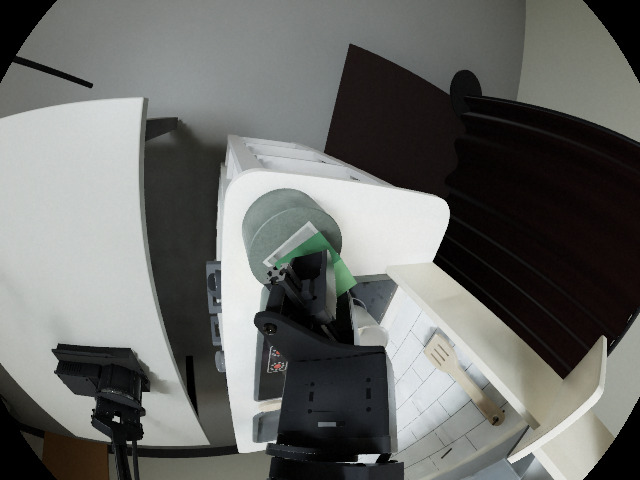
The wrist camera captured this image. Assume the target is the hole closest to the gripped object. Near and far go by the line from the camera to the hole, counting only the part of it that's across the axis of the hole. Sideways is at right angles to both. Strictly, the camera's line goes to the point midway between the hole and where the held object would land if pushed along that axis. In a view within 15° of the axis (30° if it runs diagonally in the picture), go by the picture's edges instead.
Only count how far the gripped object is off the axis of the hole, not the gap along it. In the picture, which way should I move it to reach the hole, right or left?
left
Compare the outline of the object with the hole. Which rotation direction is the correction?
Counterclockwise
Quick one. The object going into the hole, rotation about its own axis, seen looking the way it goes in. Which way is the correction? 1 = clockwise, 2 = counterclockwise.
2
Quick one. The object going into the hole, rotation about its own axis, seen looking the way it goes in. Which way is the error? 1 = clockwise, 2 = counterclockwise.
1
